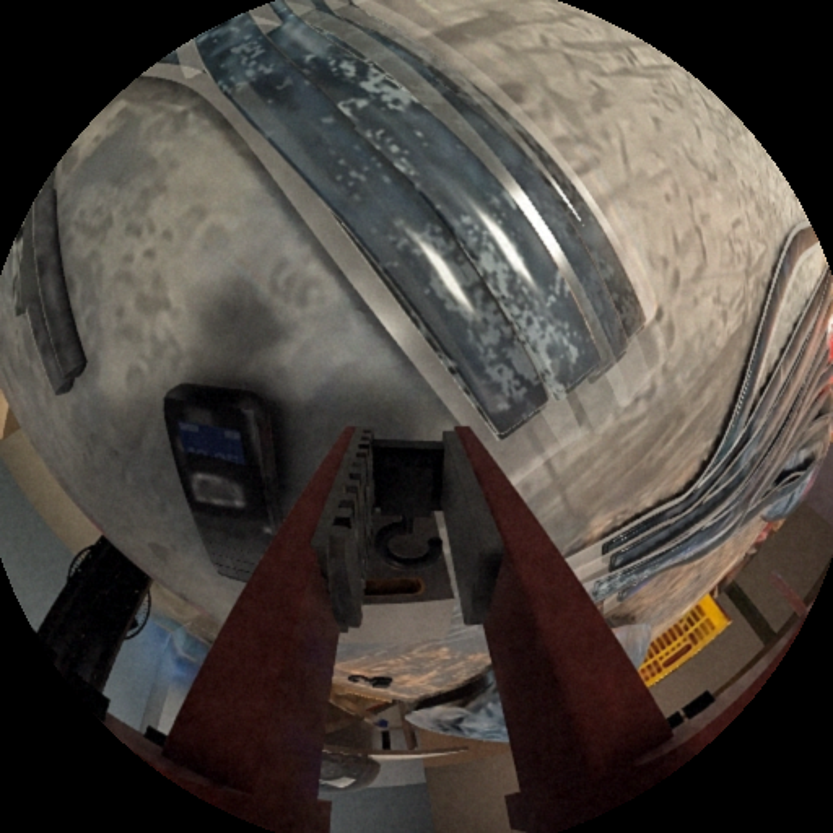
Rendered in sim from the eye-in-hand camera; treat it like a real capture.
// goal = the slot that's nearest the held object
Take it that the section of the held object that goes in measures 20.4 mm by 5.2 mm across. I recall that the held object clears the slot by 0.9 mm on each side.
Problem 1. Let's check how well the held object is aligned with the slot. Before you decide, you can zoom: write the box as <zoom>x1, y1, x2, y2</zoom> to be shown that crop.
<zoom>220, 410, 500, 690</zoom>
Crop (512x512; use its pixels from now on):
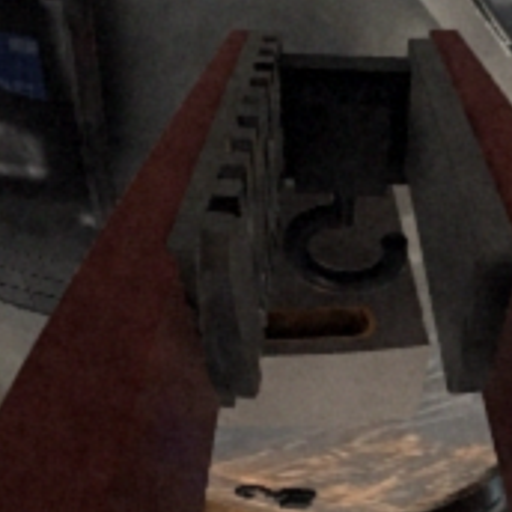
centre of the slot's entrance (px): (312, 324)
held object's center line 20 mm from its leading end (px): (344, 205)
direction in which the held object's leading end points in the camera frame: [-0.01, 0.93, 0.37]
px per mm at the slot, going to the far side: 4.0
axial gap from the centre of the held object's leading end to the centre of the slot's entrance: 16.5 mm
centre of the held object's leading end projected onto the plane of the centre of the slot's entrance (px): (345, 341)
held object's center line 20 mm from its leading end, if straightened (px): (344, 208)
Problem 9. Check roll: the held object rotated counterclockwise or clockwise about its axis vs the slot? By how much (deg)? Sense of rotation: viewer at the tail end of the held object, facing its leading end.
9° clockwise
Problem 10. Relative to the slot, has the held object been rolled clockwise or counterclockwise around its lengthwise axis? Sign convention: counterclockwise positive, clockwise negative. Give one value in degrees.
-9
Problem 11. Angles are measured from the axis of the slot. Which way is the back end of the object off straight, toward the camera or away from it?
Away from the camera, by 2°.
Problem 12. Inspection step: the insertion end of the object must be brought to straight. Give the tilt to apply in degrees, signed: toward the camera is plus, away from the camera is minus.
-2°
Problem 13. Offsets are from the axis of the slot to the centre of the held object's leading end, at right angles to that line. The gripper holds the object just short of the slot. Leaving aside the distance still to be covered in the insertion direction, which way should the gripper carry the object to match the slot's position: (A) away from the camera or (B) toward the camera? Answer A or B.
A
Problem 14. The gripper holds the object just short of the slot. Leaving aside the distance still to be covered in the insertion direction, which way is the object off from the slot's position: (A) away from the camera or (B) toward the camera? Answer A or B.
B
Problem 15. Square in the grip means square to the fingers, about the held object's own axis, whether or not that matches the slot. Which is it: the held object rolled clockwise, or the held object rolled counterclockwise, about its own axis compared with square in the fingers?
clockwise
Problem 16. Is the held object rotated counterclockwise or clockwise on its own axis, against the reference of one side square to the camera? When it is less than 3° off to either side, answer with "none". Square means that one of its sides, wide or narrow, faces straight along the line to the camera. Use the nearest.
clockwise
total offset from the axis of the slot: 7.7 mm
